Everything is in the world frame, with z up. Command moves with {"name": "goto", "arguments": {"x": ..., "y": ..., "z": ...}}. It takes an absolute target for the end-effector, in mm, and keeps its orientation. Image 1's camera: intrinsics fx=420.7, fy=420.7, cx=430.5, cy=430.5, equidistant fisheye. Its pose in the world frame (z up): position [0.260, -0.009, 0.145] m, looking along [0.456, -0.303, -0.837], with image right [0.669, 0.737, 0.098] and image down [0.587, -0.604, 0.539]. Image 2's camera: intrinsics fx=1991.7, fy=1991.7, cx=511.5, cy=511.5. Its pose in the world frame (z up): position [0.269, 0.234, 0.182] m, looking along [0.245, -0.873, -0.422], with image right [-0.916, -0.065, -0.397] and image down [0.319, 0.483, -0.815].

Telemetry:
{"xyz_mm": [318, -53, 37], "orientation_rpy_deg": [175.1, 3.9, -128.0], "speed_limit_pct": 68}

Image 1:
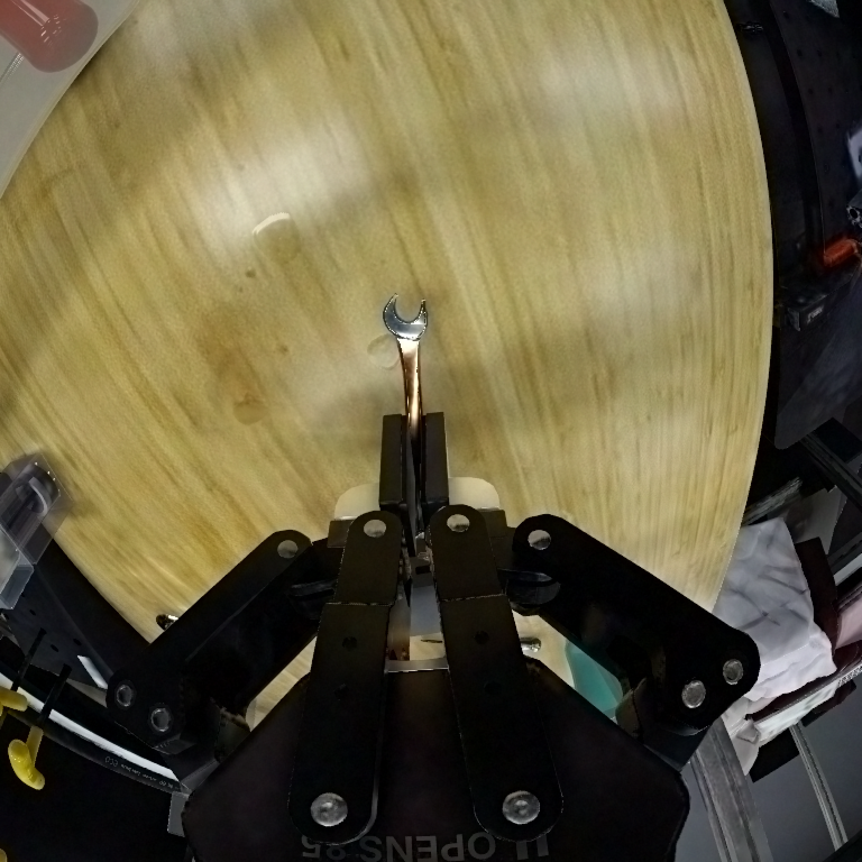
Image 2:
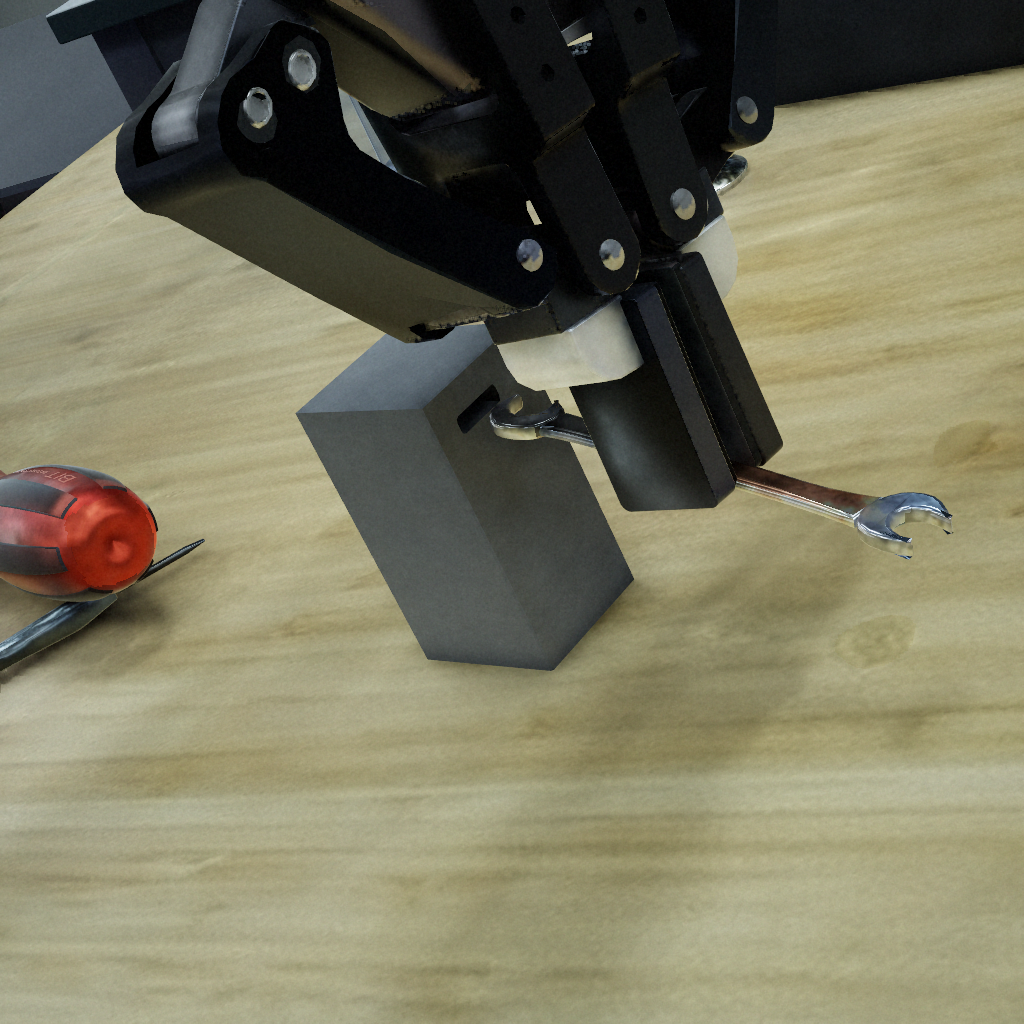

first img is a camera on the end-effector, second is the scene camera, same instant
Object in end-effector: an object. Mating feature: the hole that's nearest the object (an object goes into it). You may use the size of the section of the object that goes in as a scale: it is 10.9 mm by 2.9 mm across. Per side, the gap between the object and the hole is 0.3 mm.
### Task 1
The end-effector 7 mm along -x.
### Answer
{"name": "goto", "arguments": {"x": 311, "y": -53, "z": 37}}
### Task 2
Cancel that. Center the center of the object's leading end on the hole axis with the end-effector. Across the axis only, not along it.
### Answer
{"name": "goto", "arguments": {"x": 318, "y": -53, "z": 37}}
